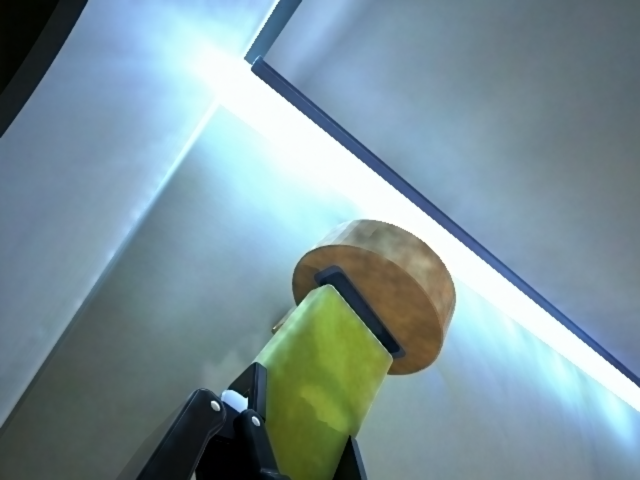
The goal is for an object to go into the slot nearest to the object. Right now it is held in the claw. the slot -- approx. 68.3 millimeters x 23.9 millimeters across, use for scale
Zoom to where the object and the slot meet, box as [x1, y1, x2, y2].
[200, 180, 500, 480]
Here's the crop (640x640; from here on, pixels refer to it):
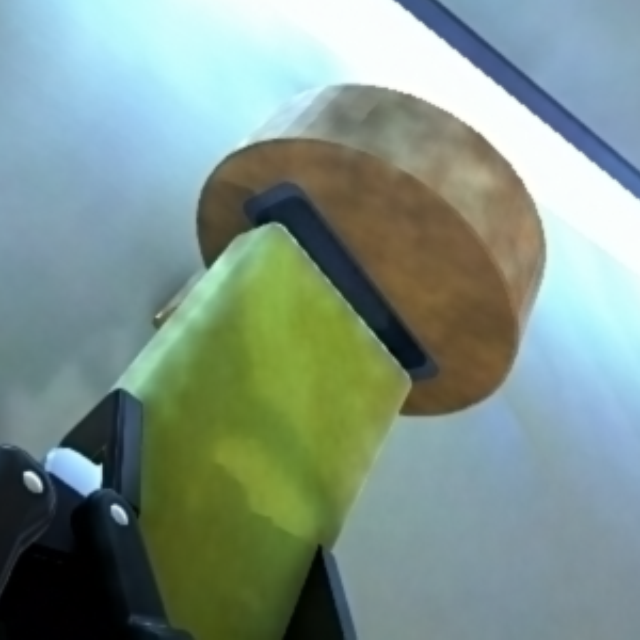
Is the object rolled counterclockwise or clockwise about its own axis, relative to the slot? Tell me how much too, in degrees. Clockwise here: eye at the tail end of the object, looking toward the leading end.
0.0 degrees
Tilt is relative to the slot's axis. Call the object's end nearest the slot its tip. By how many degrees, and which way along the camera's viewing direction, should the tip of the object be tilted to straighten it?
4.9° away from the camera
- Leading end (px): (327, 304)
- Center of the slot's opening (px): (339, 288)
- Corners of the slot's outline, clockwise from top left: (249, 215), (299, 191), (432, 364), (375, 375)
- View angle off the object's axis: 56.7 degrees
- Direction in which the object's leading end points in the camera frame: [0.52, -0.55, 0.65]
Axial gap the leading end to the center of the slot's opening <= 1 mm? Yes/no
No
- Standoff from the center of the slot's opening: 8.0 mm
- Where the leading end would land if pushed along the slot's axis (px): (338, 287)
